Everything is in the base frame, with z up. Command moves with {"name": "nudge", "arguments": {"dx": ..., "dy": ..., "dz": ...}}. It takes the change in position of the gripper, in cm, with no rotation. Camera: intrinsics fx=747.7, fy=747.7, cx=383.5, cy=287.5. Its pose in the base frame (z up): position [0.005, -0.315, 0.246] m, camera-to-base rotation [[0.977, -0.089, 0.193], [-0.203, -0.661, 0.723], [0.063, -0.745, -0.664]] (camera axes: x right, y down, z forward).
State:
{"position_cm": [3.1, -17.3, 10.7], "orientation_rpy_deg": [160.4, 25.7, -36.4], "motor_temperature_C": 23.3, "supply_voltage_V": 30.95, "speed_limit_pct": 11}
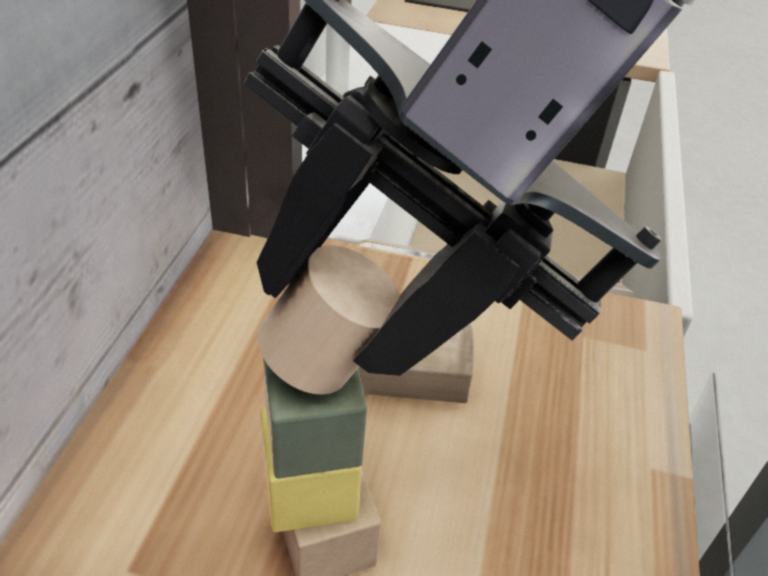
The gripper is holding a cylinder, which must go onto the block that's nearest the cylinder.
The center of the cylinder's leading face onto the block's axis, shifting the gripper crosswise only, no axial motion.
{"name": "nudge", "arguments": {"dx": 0.2, "dy": -0.2, "dz": 0.0}}
